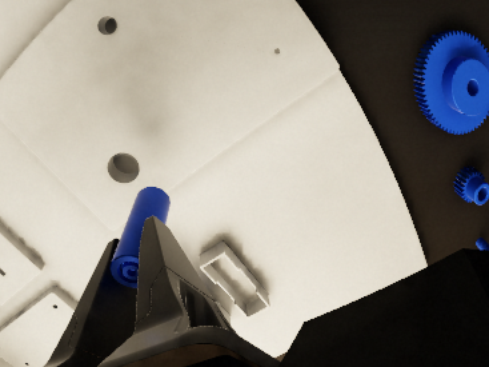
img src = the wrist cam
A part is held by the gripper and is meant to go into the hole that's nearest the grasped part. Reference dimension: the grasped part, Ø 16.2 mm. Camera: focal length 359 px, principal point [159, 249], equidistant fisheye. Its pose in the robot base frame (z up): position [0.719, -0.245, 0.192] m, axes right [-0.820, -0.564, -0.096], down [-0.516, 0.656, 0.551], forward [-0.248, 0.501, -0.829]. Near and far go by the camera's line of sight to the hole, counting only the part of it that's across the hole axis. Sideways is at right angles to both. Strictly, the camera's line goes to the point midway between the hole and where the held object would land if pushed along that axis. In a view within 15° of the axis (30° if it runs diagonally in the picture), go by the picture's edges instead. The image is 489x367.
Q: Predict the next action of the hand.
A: Tilt the part's tail end 6° closer to the camera, pivoting on its leading end. Shift the part 19.5 mm left. Then guide it straight in.

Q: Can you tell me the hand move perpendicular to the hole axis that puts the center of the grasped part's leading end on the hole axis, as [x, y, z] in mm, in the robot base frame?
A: [19.0, 4.3, 0.0]

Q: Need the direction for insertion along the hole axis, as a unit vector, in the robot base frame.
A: [0.00, 0.00, -1.00]

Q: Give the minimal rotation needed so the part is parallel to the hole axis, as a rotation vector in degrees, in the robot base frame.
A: [6, 1, 0]

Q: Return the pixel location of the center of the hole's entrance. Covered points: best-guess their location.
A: [123, 168]

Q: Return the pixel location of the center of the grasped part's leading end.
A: [153, 201]

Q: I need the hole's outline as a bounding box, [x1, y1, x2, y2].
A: [107, 152, 139, 183]

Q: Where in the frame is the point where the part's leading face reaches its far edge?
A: [147, 214]

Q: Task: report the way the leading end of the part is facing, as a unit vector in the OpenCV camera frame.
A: [0.14, -0.63, 0.76]

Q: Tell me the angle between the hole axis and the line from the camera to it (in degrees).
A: 23

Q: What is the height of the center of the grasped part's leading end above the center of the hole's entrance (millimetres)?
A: 22.8

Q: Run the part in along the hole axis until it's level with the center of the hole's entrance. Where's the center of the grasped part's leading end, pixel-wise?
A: [158, 182]
